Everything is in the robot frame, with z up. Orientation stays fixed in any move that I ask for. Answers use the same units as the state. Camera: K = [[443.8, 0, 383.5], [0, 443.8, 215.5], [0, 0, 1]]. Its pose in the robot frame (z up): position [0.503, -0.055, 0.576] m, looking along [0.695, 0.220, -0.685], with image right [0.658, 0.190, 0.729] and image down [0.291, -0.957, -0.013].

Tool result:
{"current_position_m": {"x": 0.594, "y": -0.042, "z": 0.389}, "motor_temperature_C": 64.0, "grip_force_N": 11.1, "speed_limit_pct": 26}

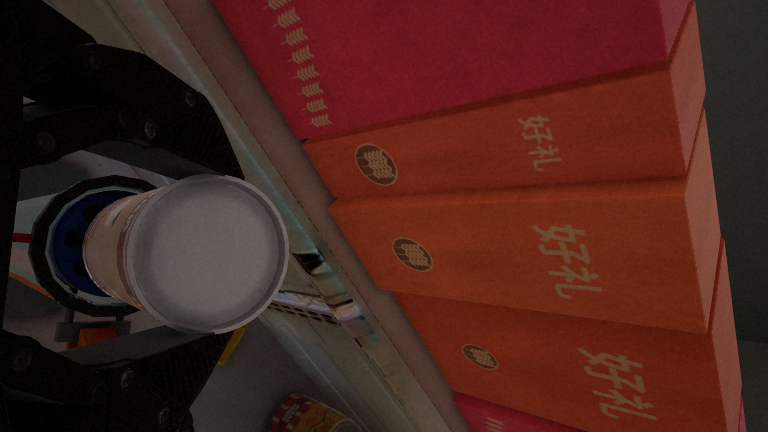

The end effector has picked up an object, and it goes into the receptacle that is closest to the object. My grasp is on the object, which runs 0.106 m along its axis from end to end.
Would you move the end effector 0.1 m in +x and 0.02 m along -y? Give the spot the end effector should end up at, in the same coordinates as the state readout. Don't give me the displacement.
{"x": 0.694, "y": -0.062, "z": 0.389}
